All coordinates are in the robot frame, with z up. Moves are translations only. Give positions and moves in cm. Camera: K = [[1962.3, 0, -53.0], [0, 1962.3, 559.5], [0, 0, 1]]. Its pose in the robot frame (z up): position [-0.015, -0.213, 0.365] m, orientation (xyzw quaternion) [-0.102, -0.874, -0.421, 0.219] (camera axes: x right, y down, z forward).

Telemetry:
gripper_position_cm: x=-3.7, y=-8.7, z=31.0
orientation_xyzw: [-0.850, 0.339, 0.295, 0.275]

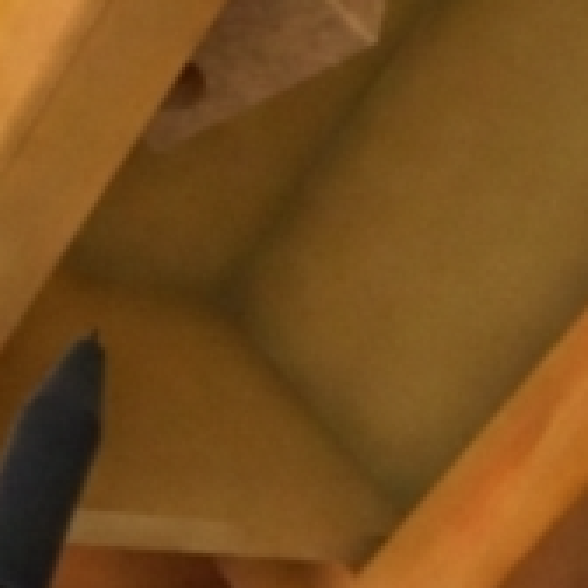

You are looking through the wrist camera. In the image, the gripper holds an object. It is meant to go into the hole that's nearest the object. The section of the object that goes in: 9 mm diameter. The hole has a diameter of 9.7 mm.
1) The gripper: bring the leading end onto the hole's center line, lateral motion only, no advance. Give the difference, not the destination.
x=0.0, y=-0.3, z=0.1
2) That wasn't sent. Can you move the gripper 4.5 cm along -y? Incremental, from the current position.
x=0.0, y=-4.5, z=0.0
